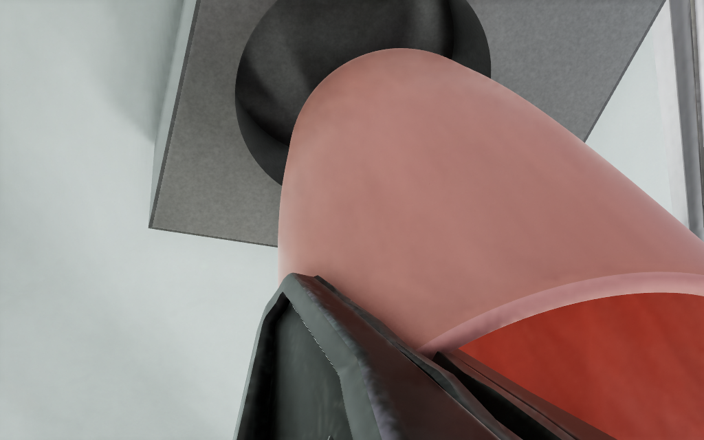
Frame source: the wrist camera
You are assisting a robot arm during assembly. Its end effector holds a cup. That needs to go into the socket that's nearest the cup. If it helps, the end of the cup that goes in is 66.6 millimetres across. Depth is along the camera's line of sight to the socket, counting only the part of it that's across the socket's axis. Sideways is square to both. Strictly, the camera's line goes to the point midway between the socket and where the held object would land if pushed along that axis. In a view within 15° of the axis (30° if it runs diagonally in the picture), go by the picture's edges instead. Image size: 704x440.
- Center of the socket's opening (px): (366, 96)
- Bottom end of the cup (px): (388, 140)
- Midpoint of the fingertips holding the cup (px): (340, 278)
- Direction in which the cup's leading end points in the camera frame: [-0.19, -0.57, 0.80]
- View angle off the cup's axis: 31.9 degrees
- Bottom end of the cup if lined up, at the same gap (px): (373, 108)
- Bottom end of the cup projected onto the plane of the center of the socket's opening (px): (382, 127)
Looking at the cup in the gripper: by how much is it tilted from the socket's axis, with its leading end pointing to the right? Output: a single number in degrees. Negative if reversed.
1.1
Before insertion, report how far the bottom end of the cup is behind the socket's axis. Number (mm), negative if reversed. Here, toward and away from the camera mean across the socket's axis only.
11.0
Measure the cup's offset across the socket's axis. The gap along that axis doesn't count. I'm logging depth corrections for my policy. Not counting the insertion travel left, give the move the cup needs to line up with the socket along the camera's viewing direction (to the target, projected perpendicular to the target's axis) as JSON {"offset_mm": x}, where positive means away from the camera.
{"offset_mm": -11.0}
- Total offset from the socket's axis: 11.0 mm
